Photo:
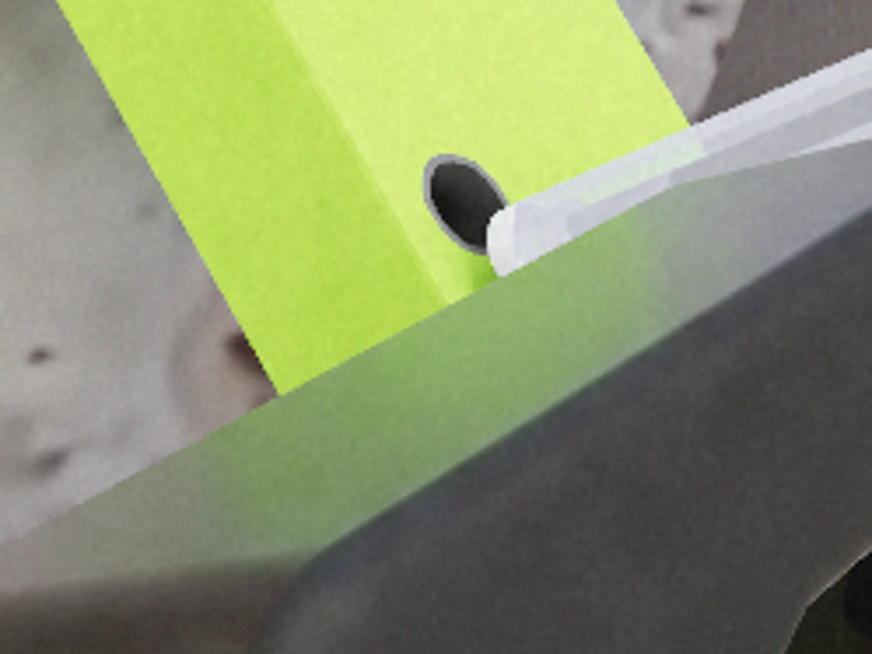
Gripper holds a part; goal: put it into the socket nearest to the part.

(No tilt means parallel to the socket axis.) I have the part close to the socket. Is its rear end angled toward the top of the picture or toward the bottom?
Bottom
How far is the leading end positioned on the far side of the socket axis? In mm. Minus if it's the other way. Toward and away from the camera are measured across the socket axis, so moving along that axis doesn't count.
-4
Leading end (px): (513, 254)
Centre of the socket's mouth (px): (469, 204)
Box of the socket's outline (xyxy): [429, 162, 507, 247]
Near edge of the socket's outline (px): (443, 222)
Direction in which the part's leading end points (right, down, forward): [-0.84, 0.36, 0.42]
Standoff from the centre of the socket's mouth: 3 mm
